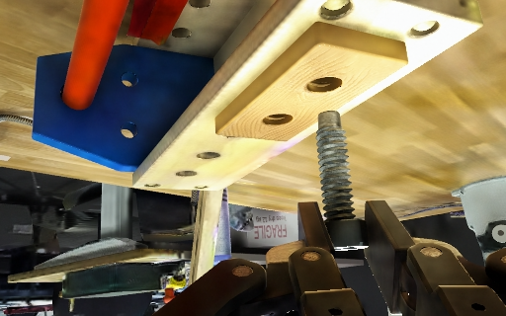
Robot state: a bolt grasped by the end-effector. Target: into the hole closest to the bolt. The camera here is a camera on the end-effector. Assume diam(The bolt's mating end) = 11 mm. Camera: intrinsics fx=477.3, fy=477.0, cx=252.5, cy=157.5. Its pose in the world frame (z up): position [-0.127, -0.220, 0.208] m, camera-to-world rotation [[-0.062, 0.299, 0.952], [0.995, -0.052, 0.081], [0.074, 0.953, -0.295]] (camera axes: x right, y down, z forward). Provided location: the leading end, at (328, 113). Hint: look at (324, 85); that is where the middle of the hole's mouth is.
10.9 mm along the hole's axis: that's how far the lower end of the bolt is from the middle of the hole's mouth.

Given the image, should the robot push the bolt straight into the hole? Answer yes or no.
No. Move the bolt 2 mm towards the camera. Then slide it straight in.
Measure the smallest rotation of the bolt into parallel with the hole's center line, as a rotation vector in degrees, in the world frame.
[-1, -2, 0]
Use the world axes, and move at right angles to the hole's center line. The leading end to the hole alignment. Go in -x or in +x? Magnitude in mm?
2 mm -x
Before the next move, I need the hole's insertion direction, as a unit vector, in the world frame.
[0.00, 0.00, -1.00]
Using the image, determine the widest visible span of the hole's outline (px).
36
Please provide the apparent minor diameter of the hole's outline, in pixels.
15
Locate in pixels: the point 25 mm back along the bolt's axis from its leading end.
(335, 177)
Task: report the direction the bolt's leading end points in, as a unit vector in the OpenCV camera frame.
[-0.06, -0.96, 0.26]
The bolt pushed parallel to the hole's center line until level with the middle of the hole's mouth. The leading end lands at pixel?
(325, 87)
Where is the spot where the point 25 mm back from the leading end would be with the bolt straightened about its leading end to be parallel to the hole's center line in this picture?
(336, 176)
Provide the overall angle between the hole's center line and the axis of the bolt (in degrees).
2.1
